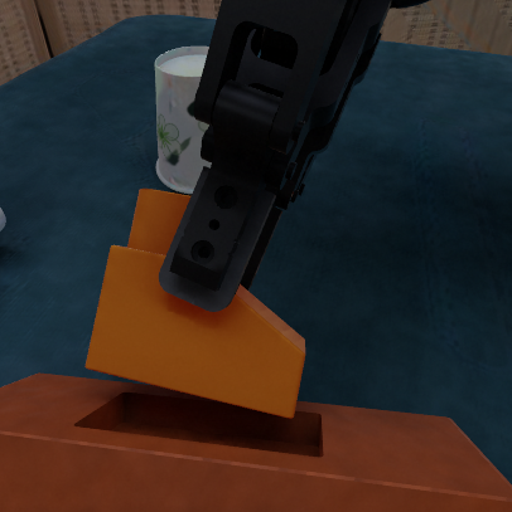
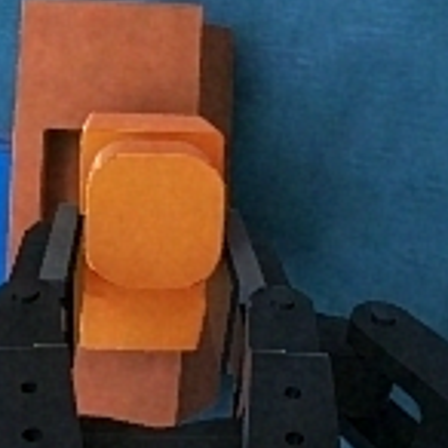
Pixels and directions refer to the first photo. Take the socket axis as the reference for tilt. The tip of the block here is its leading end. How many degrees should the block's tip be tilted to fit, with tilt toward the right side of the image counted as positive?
8°

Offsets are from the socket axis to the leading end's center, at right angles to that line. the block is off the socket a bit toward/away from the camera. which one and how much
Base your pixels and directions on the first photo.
away, 14.9 mm

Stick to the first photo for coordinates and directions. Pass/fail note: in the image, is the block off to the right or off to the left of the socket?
Off to the left

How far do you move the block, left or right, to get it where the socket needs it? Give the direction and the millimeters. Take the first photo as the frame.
3.8 mm right
